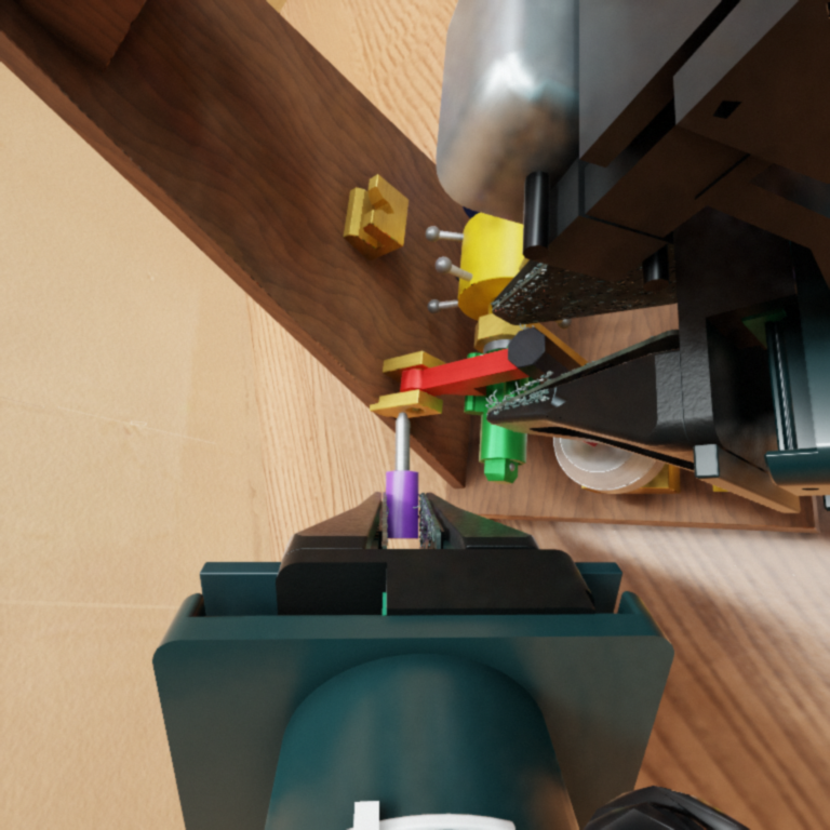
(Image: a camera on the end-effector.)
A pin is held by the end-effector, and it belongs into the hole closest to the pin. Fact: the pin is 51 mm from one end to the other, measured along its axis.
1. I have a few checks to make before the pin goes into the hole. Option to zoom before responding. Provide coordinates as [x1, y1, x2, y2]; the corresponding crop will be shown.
[340, 380, 450, 490]
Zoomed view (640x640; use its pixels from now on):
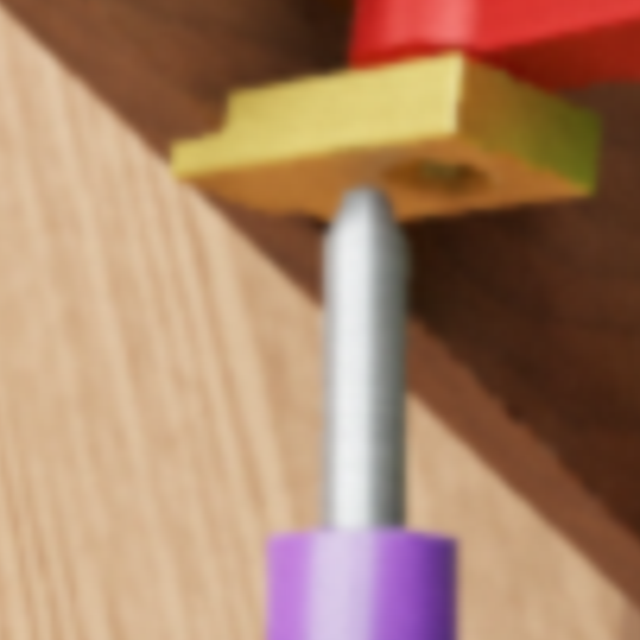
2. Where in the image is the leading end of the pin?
[366, 190]
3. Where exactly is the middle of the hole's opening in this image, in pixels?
[440, 177]
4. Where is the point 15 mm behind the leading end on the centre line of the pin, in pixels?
[364, 398]
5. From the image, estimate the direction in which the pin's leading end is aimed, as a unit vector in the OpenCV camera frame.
[0.00, -0.97, 0.24]
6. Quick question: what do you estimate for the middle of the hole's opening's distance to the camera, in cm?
20.7 cm
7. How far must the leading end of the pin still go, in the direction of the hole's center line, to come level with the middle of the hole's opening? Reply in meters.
0.001 m
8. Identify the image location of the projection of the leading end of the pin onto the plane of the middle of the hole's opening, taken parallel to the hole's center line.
[368, 171]
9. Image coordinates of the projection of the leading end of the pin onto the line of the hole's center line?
[438, 196]
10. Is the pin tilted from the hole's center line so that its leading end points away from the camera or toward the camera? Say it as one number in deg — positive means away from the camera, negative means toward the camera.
-0.8
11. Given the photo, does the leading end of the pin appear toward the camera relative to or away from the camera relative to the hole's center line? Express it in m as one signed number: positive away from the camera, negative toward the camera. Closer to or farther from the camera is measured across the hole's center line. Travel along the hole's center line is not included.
0.000
